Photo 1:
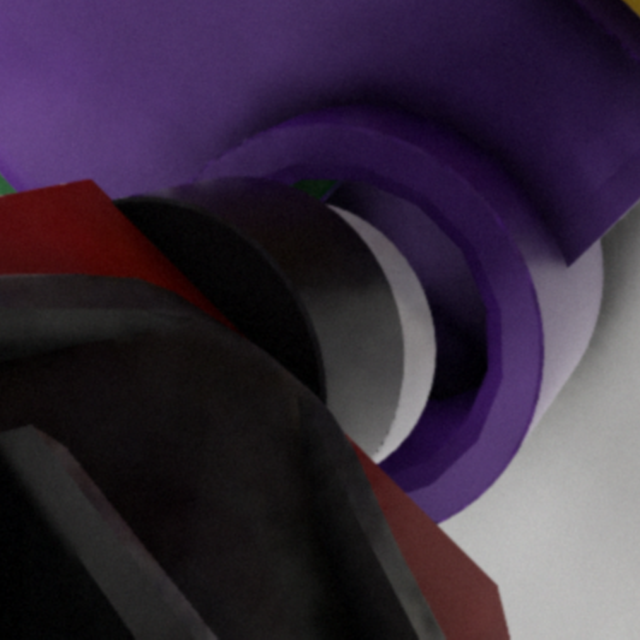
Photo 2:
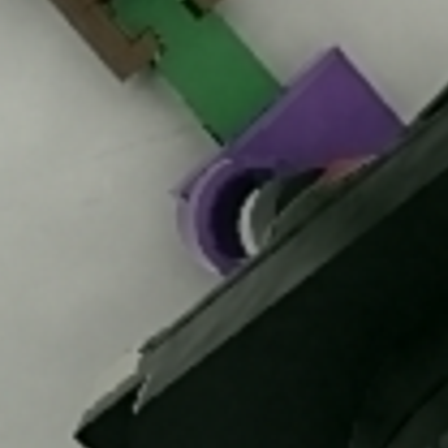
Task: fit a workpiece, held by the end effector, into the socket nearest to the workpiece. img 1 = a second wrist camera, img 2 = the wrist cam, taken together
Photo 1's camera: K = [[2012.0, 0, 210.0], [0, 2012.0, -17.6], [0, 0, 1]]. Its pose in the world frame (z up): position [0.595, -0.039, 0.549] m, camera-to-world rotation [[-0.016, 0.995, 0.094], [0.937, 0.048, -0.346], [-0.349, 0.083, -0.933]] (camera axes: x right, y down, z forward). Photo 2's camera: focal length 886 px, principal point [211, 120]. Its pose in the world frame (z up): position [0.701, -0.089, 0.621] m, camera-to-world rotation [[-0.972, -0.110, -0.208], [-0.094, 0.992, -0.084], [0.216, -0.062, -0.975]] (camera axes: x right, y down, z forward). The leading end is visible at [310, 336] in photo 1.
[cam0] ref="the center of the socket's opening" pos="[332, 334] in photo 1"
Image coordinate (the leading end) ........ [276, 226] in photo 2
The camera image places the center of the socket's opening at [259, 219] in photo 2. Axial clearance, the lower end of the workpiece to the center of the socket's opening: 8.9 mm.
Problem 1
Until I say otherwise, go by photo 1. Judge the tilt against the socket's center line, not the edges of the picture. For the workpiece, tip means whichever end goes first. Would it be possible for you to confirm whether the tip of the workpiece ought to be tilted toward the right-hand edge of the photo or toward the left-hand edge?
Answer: It ought to be tilted toward the left-hand edge.
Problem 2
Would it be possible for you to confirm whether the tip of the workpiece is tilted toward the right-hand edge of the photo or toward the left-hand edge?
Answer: It is tilted toward the right-hand edge.
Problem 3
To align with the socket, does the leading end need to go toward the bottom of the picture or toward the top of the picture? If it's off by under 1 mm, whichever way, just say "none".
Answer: Down
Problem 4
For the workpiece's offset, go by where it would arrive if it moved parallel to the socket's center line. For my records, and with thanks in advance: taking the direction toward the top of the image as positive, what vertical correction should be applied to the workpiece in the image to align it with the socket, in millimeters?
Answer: -2.2 mm
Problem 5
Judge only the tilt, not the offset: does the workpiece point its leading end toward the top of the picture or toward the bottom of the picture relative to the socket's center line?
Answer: Down
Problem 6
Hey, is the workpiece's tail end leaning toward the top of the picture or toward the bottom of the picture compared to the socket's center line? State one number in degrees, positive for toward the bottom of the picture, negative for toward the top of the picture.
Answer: -5
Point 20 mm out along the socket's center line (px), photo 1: [249, 404]
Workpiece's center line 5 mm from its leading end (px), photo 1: [285, 347]
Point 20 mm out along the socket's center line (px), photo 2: [281, 223]
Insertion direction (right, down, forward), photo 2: [-0.22, 0.06, 0.97]
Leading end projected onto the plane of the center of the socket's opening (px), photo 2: [267, 224]
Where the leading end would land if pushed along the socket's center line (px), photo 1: [344, 308]
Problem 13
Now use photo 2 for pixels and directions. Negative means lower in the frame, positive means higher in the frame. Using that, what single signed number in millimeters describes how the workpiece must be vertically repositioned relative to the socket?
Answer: +0.7 mm
